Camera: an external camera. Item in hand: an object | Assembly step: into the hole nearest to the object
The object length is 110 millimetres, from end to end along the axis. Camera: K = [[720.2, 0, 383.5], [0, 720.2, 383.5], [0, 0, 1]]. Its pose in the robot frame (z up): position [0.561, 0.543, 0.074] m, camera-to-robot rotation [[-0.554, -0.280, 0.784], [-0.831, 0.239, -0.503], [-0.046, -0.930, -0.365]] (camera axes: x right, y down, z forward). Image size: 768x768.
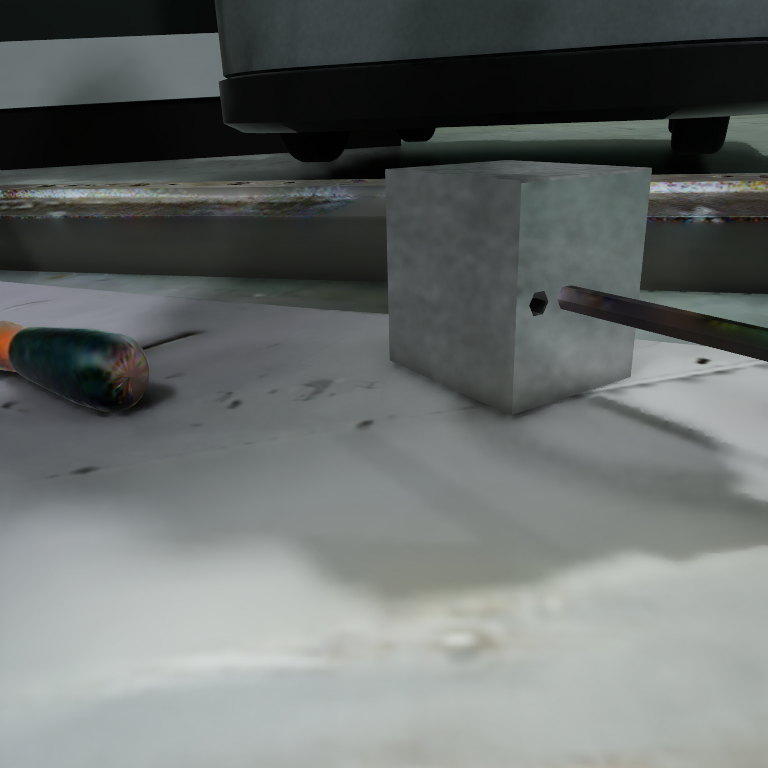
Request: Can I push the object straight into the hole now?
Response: No. Shift the object 2.9 mm toward the bottom of the picture and 1.6 mm away from the viewer. Then slide it straight in.
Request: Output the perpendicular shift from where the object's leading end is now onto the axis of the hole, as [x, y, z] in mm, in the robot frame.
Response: [0.0, -0.5, -3.2]
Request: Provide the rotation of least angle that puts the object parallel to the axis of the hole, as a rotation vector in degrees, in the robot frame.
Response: [0, 0, 0]
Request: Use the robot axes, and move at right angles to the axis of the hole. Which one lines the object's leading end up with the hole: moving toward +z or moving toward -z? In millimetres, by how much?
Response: -z, 3.2 mm
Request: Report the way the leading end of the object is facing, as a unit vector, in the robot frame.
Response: [1.00, 0.01, 0.00]
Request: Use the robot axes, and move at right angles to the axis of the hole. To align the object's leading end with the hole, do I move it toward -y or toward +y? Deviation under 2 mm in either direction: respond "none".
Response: none
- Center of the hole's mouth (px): (538, 303)
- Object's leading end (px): (565, 296)
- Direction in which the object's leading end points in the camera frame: [-0.56, -0.27, 0.78]
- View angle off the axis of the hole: 47°
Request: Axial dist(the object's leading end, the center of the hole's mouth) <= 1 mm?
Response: No
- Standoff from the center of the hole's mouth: 8.3 mm
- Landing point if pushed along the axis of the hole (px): (537, 290)
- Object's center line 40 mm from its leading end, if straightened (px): (738, 339)
